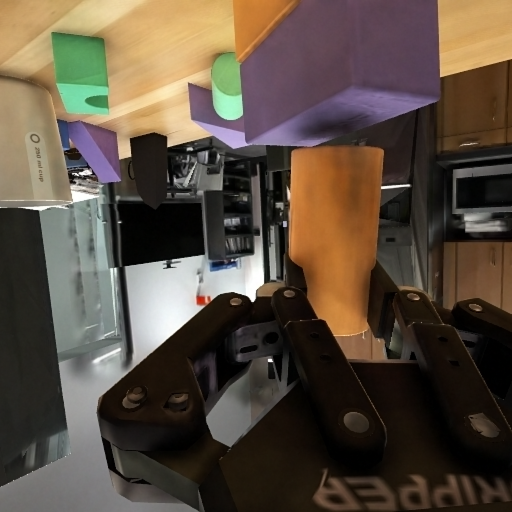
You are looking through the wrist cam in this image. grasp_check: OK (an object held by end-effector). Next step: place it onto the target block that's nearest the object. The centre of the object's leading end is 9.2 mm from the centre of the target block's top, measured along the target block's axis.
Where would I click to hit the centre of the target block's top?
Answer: [326, 126]

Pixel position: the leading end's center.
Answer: [336, 150]

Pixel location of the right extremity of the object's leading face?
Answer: [384, 150]

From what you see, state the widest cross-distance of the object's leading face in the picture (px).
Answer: 92 px

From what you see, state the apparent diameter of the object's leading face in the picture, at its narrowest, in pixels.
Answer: 10 px

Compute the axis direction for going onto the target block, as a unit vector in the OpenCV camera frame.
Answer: [-0.06, -0.99, -0.10]

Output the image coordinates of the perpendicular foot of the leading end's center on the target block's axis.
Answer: [327, 149]

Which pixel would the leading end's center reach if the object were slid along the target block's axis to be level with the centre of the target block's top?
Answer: [335, 128]

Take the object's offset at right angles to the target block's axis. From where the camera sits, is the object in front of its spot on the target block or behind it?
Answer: behind

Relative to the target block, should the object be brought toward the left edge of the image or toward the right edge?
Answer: It should be brought toward the left edge.

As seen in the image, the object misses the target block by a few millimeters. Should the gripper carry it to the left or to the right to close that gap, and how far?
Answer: To the left, 4 mm

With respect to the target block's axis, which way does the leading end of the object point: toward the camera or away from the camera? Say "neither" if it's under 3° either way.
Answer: toward
